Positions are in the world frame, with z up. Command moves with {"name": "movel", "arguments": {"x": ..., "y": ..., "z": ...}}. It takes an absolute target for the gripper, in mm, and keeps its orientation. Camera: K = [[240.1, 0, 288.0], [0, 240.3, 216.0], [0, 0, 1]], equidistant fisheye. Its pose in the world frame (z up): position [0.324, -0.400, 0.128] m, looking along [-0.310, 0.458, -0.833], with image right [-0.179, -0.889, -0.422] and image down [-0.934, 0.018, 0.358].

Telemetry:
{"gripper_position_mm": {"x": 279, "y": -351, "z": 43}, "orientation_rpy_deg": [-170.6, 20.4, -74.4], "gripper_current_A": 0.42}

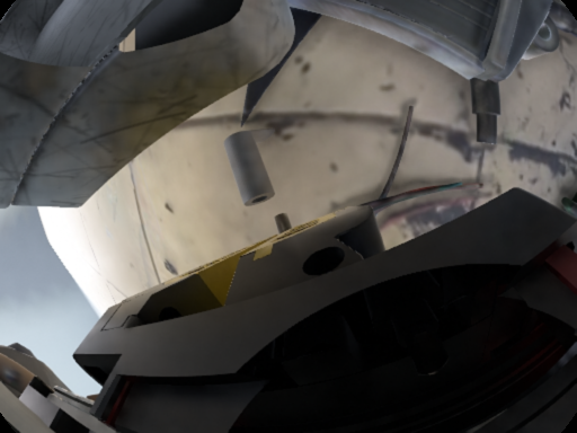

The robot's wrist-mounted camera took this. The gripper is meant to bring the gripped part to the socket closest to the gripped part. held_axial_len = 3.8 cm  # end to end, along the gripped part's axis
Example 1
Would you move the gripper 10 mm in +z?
{"name": "movel", "arguments": {"x": 279, "y": -351, "z": 53}}
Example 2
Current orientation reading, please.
[-170.6, 20.4, -74.4]
